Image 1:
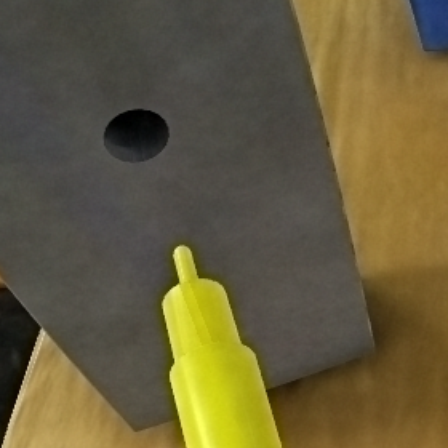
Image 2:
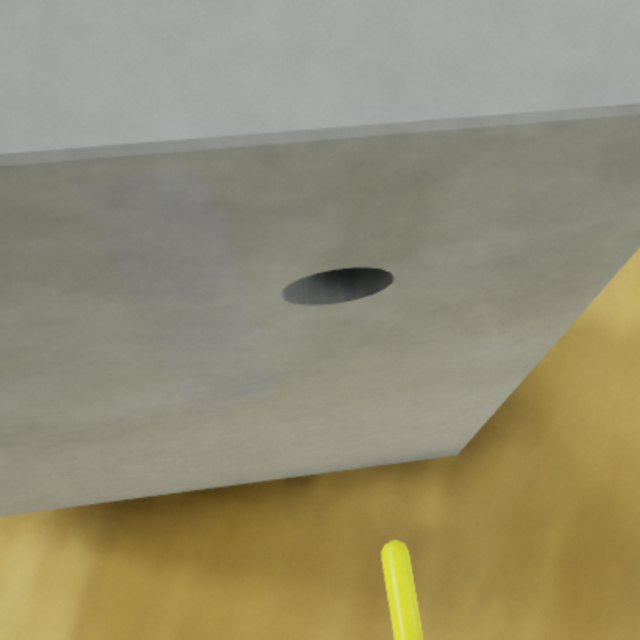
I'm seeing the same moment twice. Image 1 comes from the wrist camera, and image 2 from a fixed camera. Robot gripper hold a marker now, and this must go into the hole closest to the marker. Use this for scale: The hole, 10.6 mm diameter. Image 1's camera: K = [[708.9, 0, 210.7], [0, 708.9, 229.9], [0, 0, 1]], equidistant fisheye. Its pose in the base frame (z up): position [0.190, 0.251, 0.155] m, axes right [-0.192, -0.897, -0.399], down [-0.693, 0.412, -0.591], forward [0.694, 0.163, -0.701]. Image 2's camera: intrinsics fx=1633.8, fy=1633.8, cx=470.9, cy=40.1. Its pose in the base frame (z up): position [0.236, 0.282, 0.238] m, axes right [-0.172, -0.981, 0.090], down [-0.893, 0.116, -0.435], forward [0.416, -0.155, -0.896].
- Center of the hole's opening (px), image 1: (136, 136)
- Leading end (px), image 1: (180, 247)
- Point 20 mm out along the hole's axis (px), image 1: (152, 222)
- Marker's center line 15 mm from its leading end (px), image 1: (202, 332)
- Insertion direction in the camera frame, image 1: [-0.19, -0.69, 0.69]
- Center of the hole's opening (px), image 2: (337, 286)
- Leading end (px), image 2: (392, 540)
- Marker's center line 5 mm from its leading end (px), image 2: (402, 597)
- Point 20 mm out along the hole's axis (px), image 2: (368, 503)
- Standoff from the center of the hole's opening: 23 mm
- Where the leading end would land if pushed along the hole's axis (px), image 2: (356, 296)
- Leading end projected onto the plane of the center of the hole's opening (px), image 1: (158, 148)
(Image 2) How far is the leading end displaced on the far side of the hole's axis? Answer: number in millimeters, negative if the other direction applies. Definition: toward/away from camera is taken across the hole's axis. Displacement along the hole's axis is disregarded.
4
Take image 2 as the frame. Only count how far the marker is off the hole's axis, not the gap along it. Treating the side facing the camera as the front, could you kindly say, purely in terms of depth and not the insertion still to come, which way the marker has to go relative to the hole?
Toward the front
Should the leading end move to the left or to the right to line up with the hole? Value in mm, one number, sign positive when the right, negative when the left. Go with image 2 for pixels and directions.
-2
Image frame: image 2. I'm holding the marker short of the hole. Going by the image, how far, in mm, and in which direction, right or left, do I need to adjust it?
2 mm, left
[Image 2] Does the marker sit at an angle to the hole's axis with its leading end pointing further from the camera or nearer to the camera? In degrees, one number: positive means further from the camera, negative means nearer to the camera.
-1
